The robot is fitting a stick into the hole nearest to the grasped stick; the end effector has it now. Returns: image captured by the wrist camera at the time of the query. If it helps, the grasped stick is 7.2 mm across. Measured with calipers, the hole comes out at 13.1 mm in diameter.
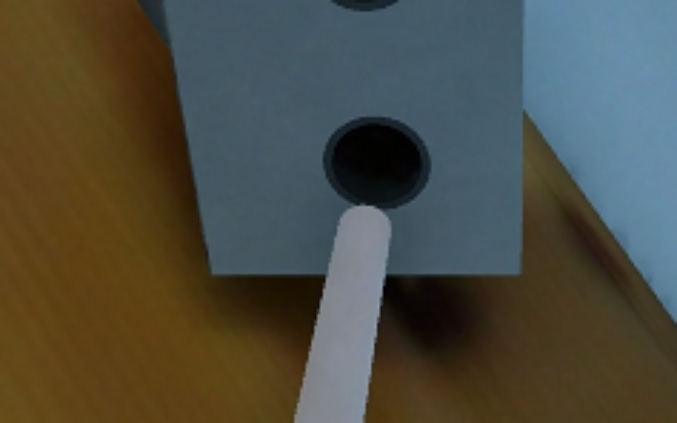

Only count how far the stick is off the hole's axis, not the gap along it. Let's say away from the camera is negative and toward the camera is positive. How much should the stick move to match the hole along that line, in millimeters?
+2.1 mm
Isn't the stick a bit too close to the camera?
No
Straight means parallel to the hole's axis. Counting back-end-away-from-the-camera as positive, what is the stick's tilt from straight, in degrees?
-4 degrees
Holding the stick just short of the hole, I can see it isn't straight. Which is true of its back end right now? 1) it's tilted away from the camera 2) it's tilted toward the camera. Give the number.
2
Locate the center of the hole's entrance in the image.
(376, 164)
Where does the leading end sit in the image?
(365, 226)
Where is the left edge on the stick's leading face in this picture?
(339, 222)
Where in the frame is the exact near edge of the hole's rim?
(383, 124)
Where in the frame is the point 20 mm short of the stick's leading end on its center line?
(350, 306)
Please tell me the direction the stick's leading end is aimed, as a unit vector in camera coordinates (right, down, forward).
[0.05, -0.53, 0.85]
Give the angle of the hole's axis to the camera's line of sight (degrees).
30 degrees
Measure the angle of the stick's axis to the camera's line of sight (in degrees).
30 degrees
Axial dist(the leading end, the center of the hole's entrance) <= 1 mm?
No
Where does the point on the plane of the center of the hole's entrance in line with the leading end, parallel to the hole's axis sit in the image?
(373, 176)
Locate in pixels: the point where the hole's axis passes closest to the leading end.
(368, 213)
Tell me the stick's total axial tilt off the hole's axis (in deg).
4 degrees
